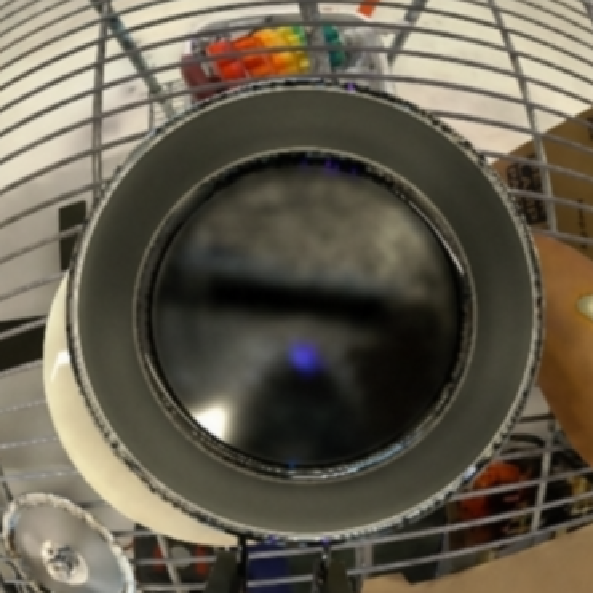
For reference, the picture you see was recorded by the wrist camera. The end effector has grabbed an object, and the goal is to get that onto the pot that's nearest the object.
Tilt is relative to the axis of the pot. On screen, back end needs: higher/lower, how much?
Lower, 6°
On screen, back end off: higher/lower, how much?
Higher, 6°
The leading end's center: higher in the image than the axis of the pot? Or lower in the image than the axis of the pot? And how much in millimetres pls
higher, 18.8 mm
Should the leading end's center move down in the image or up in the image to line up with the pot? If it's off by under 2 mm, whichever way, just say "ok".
down
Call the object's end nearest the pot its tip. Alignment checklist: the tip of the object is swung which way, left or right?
right
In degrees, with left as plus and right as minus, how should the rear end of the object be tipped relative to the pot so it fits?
-3°
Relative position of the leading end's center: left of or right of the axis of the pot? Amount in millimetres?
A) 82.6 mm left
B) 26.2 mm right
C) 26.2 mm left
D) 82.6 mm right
B
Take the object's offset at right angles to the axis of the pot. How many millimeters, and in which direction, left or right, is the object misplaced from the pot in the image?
26.2 mm, right
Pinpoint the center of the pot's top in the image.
(209, 379)
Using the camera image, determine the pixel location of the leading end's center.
(305, 309)
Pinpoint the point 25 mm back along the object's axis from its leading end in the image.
(308, 294)
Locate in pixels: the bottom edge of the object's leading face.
(305, 476)
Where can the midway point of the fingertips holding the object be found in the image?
(279, 590)
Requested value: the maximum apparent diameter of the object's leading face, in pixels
327 px
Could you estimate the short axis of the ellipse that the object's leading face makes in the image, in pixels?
317 px
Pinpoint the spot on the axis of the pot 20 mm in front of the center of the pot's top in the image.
(194, 395)
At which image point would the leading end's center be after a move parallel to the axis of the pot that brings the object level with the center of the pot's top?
(304, 309)
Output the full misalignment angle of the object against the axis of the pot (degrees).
7 degrees
